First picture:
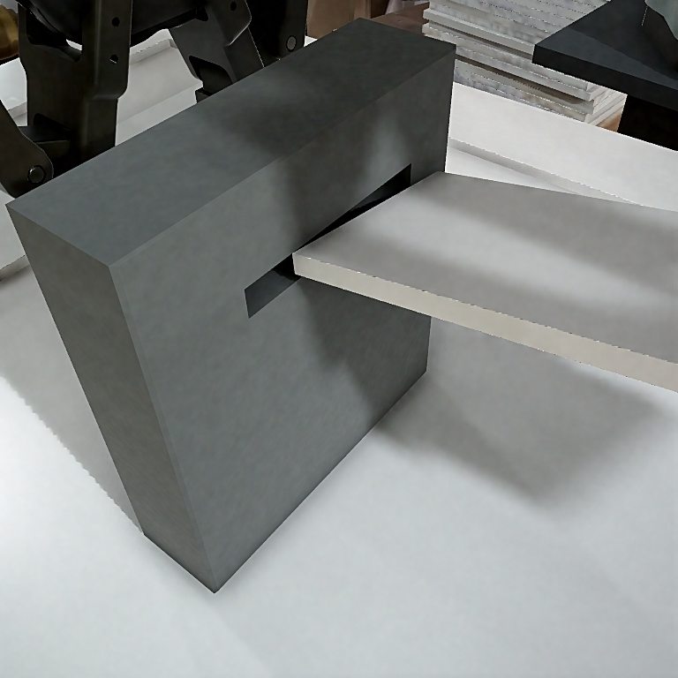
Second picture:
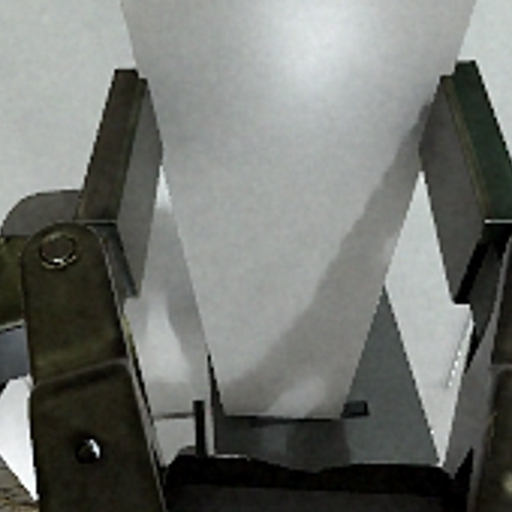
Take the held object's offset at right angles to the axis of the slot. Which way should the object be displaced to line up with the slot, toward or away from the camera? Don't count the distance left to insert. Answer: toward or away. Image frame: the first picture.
toward
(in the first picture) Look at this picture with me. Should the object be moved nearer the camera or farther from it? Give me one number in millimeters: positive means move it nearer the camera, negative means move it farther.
+10.1 mm
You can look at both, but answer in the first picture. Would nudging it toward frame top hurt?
Yes
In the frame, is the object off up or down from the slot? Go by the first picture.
up
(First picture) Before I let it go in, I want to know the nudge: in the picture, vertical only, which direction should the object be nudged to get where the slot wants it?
Down
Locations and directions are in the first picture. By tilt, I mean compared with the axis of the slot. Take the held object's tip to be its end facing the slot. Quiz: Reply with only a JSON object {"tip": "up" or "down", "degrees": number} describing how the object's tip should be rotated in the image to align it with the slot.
{"tip": "up", "degrees": 8.4}
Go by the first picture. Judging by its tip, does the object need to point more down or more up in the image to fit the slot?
up
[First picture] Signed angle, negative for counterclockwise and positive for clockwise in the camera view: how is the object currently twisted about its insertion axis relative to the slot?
7.7°
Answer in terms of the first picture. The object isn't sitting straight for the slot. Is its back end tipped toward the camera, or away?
Toward
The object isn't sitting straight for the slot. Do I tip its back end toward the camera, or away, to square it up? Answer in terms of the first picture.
Away
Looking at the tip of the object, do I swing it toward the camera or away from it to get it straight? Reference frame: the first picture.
Toward
